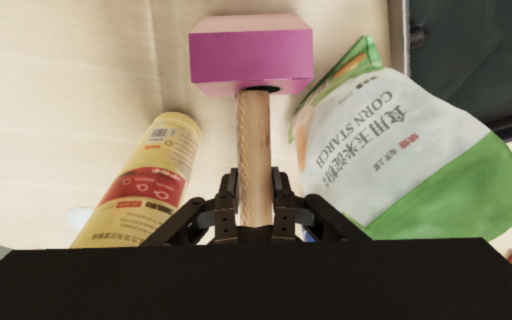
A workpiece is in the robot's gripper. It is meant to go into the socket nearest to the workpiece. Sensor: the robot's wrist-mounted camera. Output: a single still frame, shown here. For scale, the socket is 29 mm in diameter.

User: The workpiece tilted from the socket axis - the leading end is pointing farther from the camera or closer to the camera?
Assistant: closer
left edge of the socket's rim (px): (243, 90)
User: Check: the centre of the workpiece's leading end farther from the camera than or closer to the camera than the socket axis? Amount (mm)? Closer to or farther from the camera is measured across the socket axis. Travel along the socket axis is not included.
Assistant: Unclear from this view: probably between 13.0 mm closer and 3.0 mm farther. I'd look again from closer, or from another side.
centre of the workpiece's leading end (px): (251, 92)
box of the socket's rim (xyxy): [243, 85, 280, 93]
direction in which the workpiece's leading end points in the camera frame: [-0.03, -0.99, -0.14]
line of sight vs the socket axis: 78.1°
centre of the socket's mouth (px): (261, 90)
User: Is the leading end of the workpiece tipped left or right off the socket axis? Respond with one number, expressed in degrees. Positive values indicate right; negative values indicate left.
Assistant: 0.2
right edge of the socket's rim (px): (280, 89)
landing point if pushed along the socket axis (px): (251, 90)
